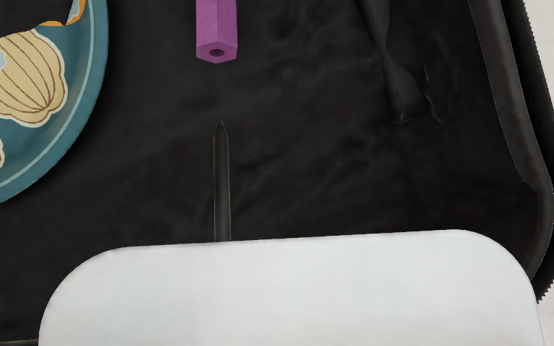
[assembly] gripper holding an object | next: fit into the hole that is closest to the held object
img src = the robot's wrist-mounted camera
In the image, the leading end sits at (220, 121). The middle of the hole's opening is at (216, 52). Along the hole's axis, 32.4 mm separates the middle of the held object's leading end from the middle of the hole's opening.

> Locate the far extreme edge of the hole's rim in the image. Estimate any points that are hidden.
(216, 56)
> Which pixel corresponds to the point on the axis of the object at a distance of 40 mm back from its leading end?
(222, 223)
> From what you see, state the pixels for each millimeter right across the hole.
2.5
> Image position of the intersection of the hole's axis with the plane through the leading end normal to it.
(218, 128)
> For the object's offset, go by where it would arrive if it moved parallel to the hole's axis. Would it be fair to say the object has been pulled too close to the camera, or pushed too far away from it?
pulled
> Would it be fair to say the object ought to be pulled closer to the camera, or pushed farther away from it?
pushed
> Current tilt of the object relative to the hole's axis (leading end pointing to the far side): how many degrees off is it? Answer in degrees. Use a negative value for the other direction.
11
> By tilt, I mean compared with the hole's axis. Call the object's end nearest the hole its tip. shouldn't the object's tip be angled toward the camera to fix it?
yes
